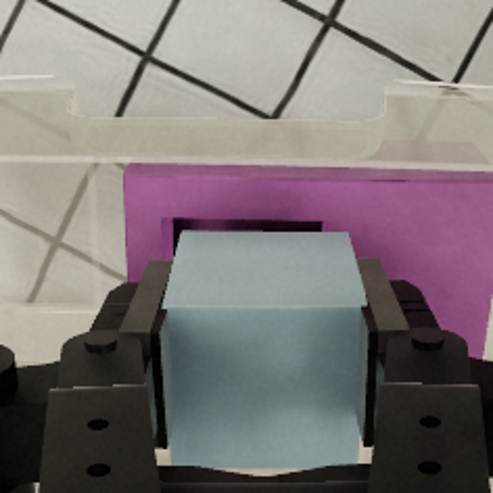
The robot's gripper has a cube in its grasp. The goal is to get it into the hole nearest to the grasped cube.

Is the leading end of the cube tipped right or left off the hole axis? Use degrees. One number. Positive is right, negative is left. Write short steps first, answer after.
Leading end at (264, 305)
30 mm back along its center line: (264, 379)
If it were straight, that would be at (263, 380)
The difference has a component of 1.2 px right
At about 5.52 px/mm, that's 1.2 / 5.52 = 0.2 mm
Its back end leans asin(0.2 / 30) = 0° that way
Final answer: 0
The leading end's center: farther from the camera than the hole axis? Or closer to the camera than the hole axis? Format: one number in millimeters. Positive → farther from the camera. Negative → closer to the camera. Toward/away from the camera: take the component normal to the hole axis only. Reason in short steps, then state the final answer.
Leading end at (264, 305), hole at (244, 295)
Gap along the axis ≈ 5.1 mm
Pushed straight in, it lands at (264, 294)
Its miss has a component of 1.6 px closer to the camera
Scale that way ≈ 3.99 px/mm
Offset = 1.6 / 3.99 = 0.4 mm
Final answer: -0.4
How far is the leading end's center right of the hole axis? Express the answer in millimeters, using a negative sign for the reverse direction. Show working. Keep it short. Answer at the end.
Leading end at (264, 305), hole at (244, 295)
Gap along the axis ≈ 5.1 mm
Pushed straight in, it lands at (264, 294)
Its miss has a component of 19.3 px right
Scale that way ≈ 4.51 px/mm
Offset = 19.3 / 4.51 = 4.3 mm
Final answer: 4.3
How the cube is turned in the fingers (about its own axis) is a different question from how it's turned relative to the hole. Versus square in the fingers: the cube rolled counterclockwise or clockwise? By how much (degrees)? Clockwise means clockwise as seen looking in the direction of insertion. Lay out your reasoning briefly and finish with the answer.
Across its leading end, its midline runs from (183, 304) to (344, 305)
Square in the fingers, that would run from (183, 305) to (344, 303)
So it's rolled about 1° clockwise
Final answer: clockwise, 1°
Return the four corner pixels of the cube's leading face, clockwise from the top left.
(180, 229), (348, 230), (341, 373), (185, 372)
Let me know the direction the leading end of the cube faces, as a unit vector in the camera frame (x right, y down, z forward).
[-0.01, -0.22, 0.97]
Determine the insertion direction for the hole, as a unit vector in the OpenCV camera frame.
[-0.01, -0.23, 0.97]
